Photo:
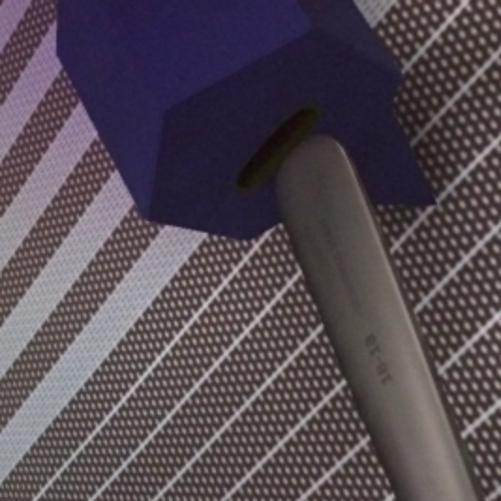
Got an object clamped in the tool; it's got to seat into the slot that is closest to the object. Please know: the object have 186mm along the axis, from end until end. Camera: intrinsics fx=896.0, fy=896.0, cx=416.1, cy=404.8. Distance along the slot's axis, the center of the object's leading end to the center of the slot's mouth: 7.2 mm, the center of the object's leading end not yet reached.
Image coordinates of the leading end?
(298, 147)
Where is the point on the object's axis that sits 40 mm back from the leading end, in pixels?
(404, 406)
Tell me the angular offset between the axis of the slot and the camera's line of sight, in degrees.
55°
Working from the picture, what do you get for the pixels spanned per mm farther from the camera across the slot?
4.1
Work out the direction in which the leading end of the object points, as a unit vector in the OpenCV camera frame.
[-0.36, -0.88, 0.29]
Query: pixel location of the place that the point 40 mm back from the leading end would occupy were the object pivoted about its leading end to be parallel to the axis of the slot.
(445, 387)
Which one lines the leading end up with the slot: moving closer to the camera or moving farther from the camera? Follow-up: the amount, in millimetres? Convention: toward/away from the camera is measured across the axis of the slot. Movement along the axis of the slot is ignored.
Farther, 8.2 mm
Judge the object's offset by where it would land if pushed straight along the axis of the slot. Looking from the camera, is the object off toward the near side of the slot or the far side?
Near side
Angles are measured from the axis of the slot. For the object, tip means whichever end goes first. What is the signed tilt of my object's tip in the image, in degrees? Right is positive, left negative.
8°
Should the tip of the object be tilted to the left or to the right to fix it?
The tip should be tilted to the left.
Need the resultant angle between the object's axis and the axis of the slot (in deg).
8°
